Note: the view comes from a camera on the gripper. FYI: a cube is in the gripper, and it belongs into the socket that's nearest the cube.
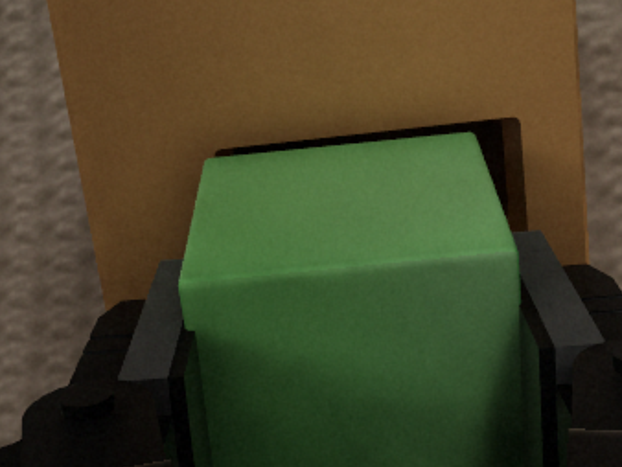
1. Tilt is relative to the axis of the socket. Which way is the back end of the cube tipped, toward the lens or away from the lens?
Away from the lens

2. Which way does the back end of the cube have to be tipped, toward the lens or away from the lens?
Toward the lens

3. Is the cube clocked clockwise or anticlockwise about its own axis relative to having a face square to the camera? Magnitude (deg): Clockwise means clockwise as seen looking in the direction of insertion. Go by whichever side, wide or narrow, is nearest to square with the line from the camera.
anticlockwise, 1.5°

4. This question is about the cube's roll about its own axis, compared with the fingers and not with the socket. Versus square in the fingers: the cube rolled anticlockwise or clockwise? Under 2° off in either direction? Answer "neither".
neither

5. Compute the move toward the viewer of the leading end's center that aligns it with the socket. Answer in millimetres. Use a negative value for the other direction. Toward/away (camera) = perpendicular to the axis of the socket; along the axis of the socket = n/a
-2

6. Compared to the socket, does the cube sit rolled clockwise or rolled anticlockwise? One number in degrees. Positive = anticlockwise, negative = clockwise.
-0.8

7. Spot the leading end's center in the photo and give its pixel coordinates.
(351, 265)

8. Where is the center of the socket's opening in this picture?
(381, 273)

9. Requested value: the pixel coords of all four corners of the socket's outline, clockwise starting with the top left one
(213, 150), (520, 116), (538, 388), (254, 417)

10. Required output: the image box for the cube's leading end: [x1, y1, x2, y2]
[203, 129, 490, 390]

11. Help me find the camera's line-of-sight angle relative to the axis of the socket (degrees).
24.9°

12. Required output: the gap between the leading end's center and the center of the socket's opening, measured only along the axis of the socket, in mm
1 mm

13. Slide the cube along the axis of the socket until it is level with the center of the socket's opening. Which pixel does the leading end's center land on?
(351, 260)
